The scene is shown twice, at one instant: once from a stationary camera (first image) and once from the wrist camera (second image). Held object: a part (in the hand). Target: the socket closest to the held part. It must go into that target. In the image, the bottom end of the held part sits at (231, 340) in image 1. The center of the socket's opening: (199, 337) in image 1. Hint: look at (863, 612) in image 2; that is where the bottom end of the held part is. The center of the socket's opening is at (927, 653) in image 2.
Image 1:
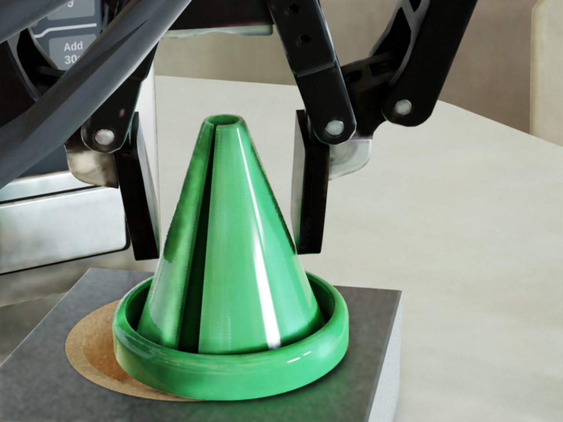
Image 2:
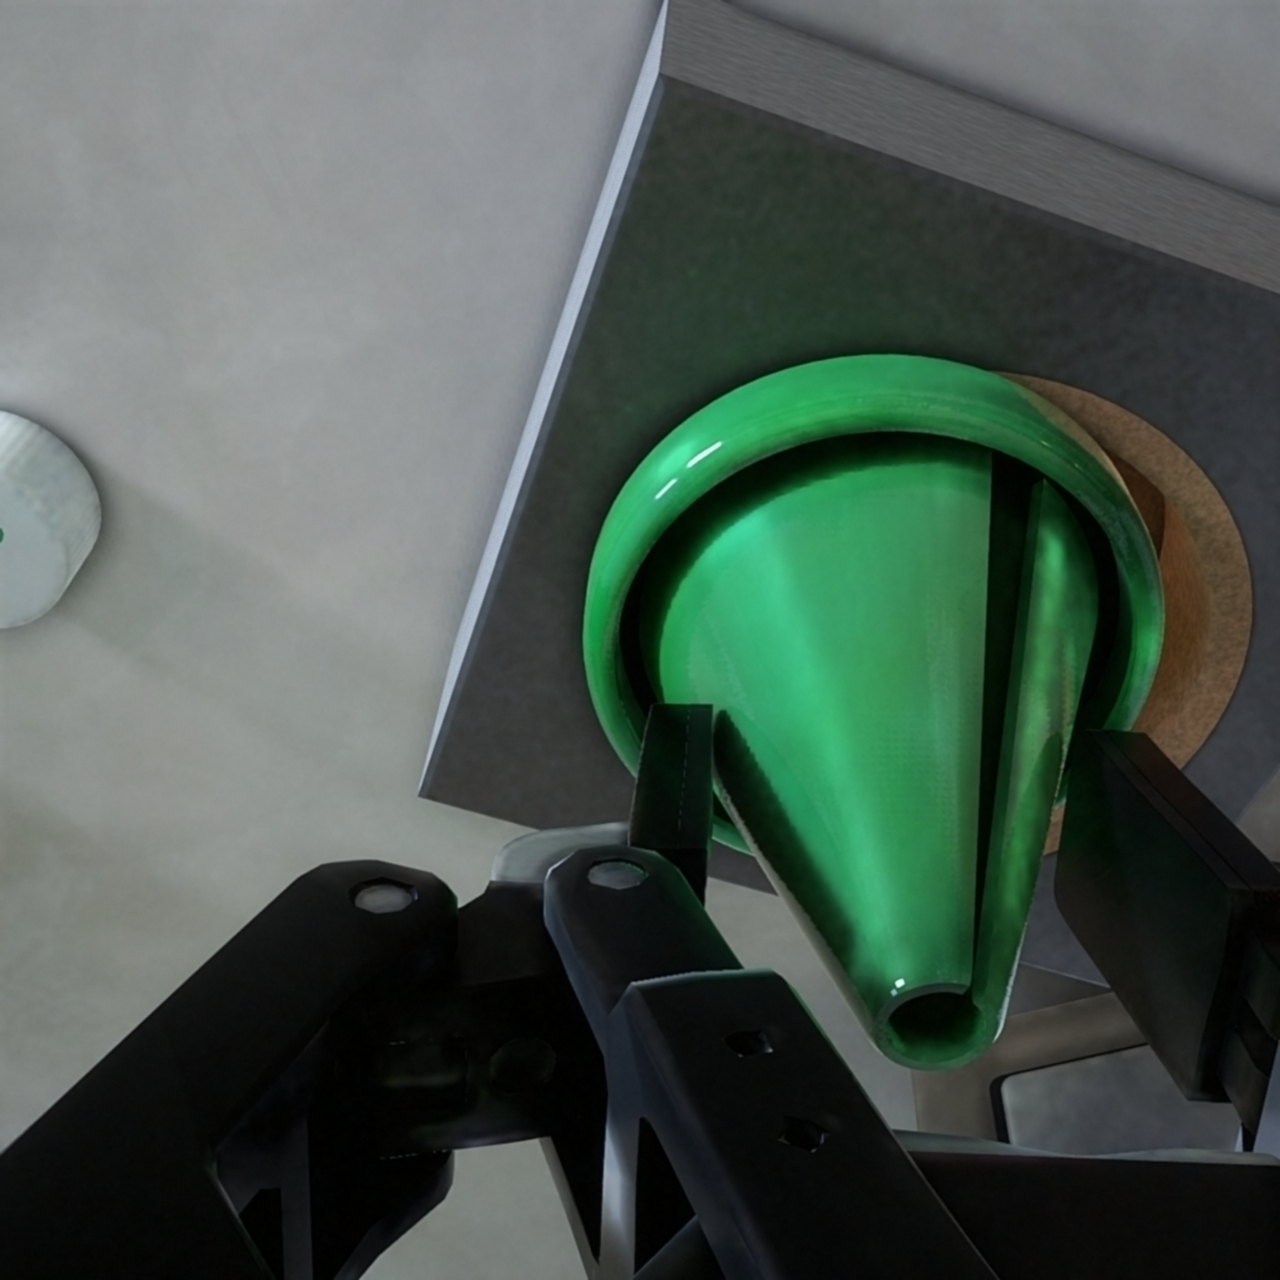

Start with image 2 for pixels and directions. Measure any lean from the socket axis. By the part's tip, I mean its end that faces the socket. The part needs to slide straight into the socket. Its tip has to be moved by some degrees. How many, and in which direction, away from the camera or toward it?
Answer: 2 degrees, toward the camera.
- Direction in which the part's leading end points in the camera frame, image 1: [0.02, 0.93, 0.38]

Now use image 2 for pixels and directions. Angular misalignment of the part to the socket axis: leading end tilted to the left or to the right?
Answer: Left

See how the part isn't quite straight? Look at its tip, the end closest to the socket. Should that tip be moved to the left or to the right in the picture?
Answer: Right
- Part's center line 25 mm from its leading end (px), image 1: (228, 264)
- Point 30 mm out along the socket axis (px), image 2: (954, 810)

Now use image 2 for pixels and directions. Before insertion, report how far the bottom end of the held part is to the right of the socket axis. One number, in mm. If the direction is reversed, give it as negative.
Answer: -7.3

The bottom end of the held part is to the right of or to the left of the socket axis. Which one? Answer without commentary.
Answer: Left

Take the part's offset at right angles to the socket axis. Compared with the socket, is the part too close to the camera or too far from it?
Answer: Too close

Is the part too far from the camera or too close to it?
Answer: Too close to the camera, by 9.5 mm.
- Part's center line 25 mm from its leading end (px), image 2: (884, 731)
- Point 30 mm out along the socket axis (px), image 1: (197, 245)
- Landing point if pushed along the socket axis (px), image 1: (231, 346)
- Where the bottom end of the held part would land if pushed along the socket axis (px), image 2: (862, 603)
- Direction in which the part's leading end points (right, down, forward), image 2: [0.03, -0.55, 0.84]
